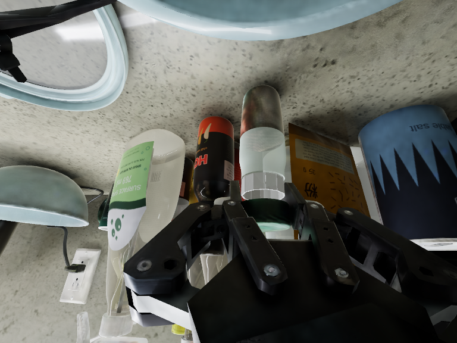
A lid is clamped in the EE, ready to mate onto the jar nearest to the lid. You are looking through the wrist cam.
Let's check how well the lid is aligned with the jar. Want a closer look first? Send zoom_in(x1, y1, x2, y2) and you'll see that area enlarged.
zoom_in(200, 170, 300, 270)
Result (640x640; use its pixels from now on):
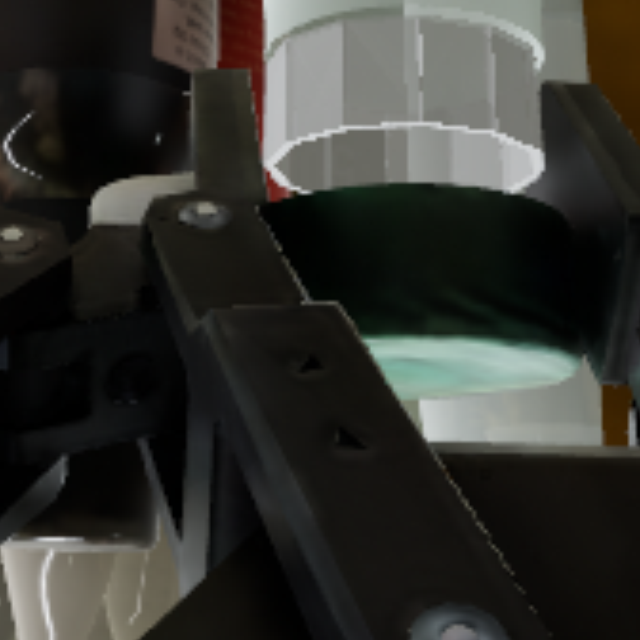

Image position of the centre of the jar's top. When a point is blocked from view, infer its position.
(403, 168)

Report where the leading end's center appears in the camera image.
(399, 231)

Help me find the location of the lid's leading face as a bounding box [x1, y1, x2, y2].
[234, 178, 569, 273]

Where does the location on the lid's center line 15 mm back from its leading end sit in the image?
(405, 353)

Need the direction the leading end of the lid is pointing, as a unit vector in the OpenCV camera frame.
[0.02, -0.90, 0.43]

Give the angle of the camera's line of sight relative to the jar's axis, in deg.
72.2°

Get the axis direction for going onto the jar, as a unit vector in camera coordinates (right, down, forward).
[0.05, -0.91, 0.42]

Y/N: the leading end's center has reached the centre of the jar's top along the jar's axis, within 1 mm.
No

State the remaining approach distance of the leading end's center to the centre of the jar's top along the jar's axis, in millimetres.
9 mm

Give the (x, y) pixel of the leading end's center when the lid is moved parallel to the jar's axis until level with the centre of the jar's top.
(397, 161)

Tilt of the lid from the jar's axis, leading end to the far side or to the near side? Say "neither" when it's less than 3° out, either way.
neither

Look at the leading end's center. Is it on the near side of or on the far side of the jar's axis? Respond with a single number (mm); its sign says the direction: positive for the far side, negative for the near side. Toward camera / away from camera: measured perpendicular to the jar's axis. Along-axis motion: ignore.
-3

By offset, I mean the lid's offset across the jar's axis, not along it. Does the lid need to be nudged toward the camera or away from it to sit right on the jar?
Away from it

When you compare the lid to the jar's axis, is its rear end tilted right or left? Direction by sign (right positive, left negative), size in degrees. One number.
1.7

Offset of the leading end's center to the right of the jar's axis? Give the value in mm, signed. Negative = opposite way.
-1
